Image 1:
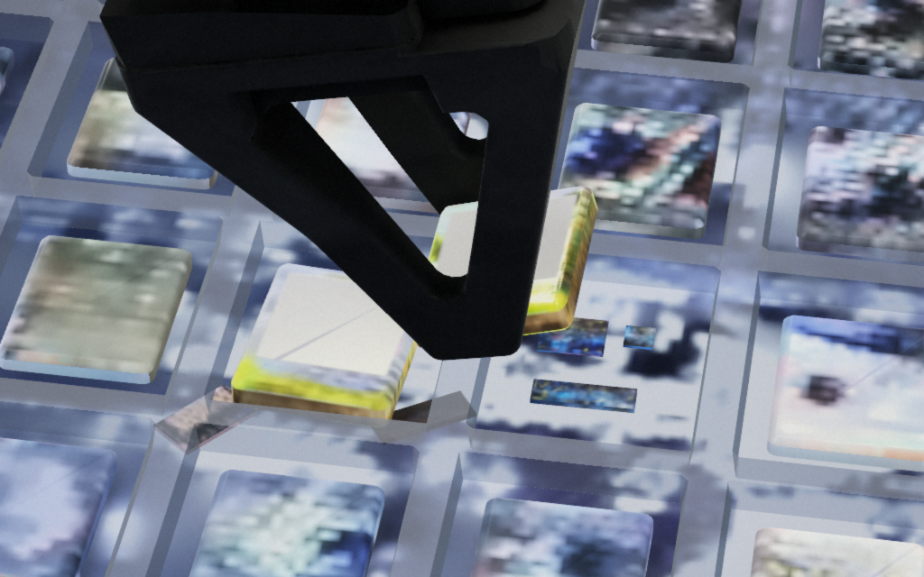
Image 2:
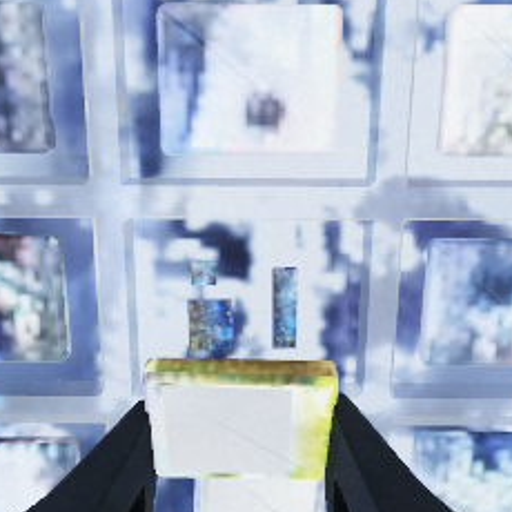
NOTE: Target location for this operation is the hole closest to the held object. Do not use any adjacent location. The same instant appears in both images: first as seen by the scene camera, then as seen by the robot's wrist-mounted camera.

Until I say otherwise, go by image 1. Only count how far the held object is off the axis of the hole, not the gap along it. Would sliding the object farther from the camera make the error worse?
Yes
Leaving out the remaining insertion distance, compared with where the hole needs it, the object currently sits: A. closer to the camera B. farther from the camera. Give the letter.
B
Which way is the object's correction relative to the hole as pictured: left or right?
Right
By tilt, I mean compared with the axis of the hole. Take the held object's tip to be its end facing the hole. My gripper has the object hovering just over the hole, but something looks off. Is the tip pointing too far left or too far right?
Too far right.
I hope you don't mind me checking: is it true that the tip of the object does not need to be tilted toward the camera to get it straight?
Yes
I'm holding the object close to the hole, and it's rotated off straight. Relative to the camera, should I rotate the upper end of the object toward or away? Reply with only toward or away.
toward
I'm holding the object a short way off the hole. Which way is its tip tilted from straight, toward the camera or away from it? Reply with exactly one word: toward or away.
toward
